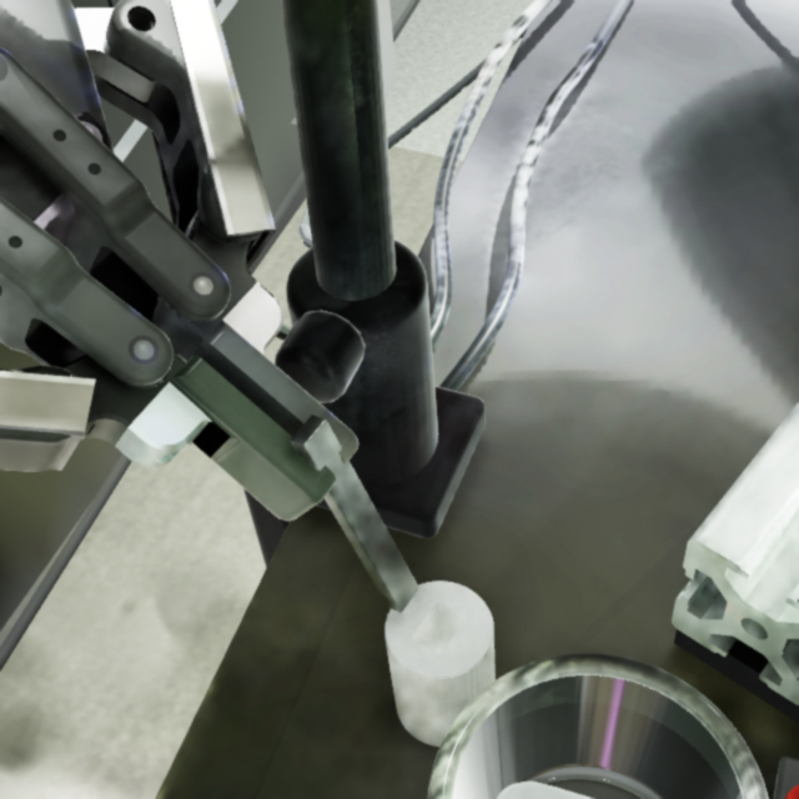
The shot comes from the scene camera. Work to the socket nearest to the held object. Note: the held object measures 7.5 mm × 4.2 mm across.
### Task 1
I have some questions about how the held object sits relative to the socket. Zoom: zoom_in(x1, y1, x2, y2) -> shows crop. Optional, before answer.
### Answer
zoom_in(330, 540, 520, 730)
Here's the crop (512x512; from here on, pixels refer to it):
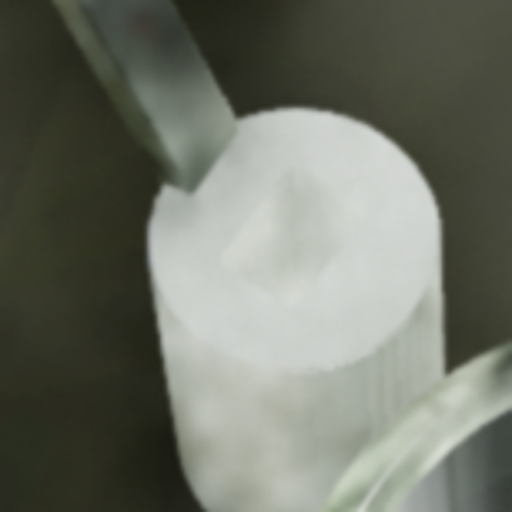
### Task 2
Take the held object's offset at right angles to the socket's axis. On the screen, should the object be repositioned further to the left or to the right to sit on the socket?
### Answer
It should be repositioned further to the right.
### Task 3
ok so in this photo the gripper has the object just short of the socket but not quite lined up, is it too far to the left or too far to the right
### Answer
too far to the left
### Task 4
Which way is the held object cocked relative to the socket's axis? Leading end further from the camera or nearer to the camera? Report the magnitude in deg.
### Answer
Nearer, 8°
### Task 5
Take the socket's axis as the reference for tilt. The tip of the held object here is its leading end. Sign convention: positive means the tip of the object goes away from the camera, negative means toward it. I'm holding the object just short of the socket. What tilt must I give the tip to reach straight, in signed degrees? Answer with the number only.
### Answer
8
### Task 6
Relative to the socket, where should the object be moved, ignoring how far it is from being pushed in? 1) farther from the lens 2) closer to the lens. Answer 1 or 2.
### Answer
2
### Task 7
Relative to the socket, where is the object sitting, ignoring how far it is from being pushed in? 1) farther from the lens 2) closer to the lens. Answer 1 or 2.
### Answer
1
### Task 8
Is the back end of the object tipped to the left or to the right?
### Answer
left
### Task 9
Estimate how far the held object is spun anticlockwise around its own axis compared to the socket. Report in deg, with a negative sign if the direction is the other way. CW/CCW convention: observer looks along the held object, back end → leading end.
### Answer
+1
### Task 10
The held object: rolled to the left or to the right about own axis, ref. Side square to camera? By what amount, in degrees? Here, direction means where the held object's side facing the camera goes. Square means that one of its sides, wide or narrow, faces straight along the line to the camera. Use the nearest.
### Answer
Right, 30°
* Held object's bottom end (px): (200, 155)
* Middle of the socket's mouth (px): (293, 235)
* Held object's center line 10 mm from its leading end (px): (160, 85)
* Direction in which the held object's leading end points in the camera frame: [0.33, 0.68, 0.66]
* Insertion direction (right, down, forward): [0.07, 0.63, 0.77]
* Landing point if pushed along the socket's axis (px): (203, 177)
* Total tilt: 17°
